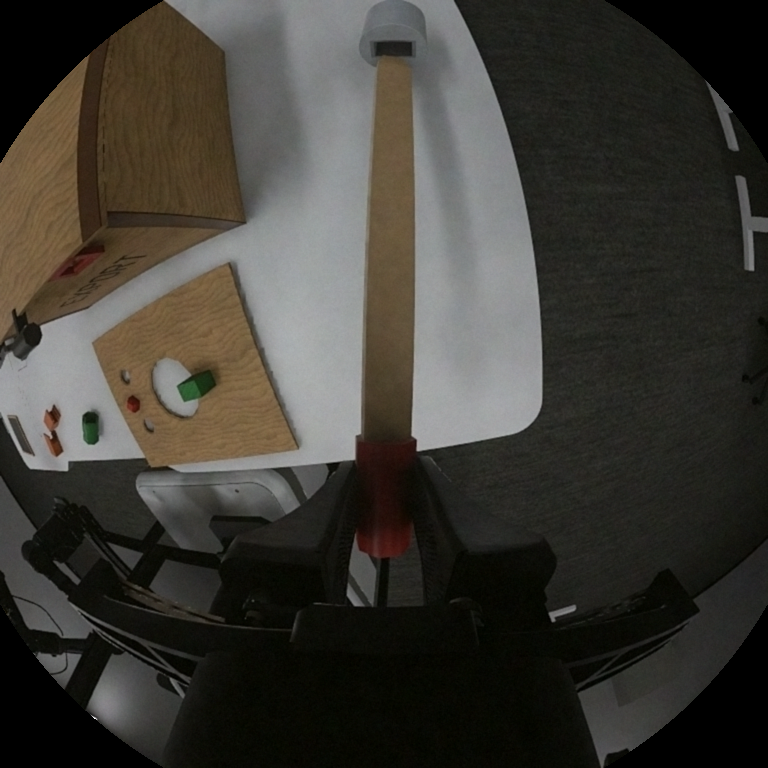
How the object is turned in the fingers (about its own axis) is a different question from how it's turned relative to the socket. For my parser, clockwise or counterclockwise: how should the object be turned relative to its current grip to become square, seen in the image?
counterclockwise
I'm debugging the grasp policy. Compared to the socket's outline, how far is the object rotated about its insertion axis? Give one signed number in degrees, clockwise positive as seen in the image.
16°
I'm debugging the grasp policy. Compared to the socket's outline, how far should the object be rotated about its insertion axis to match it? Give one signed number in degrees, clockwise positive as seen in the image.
-16°
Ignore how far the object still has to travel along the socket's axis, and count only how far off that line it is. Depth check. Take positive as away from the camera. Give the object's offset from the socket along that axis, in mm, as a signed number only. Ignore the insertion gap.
+4
